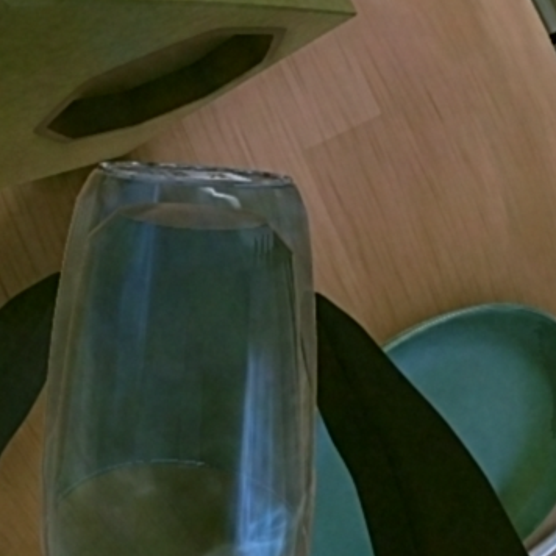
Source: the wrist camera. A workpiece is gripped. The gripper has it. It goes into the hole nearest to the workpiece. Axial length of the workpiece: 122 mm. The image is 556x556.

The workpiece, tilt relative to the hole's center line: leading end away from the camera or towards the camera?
Towards
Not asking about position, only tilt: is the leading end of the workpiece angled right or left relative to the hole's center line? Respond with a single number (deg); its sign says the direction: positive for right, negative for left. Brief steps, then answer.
Leading end at [194, 169]
50 mm back along its center line: [183, 358]
If it were straight, that would be at [274, 352]
The difference has a component of 86.8 px left
At about 3.92 px/mm, that's 86.8 / 3.92 = 22.1 mm
Its rear end leans asin(22.1 / 50) = 26° that way, so its leading end points right
So: +26
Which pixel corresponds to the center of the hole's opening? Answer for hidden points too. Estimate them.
[163, 90]
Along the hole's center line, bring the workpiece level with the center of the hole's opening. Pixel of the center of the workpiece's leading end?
[162, 91]
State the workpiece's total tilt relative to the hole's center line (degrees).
27 degrees
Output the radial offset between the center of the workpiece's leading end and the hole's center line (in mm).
0.7 mm
